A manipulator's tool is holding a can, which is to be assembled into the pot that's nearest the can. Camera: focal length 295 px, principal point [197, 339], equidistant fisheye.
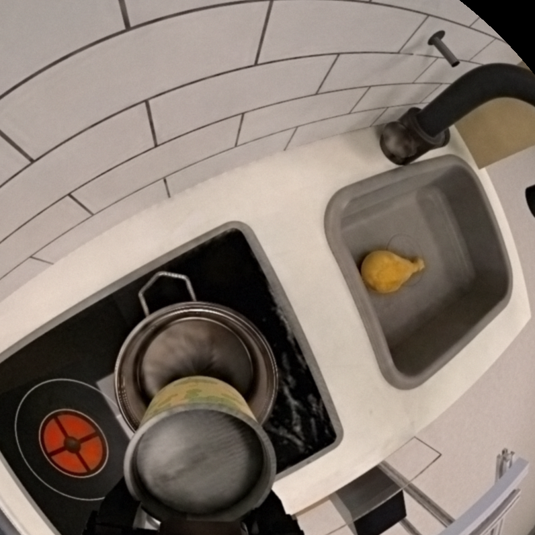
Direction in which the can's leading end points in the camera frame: [-0.01, -0.09, 1.00]
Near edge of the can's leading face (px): [197, 375]
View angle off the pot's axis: 14.6 degrees
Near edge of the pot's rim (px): [195, 306]

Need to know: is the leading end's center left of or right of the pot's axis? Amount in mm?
Right, 1 mm

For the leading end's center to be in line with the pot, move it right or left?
Left

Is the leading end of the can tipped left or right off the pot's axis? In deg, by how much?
Left, 0.5 degrees

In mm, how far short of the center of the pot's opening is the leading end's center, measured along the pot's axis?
Hard to tell when looking along the axis: roughly 0 to 16 mm. A look from the side would settle it.
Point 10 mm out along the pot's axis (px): [196, 391]
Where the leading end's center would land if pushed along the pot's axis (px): [198, 426]
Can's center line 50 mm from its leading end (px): [200, 469]
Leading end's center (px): [198, 428]

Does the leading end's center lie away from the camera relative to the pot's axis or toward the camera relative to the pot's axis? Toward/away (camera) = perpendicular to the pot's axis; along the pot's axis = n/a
Away

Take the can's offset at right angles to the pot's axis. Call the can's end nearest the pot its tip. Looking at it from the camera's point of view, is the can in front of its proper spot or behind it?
behind
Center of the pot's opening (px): [196, 386]
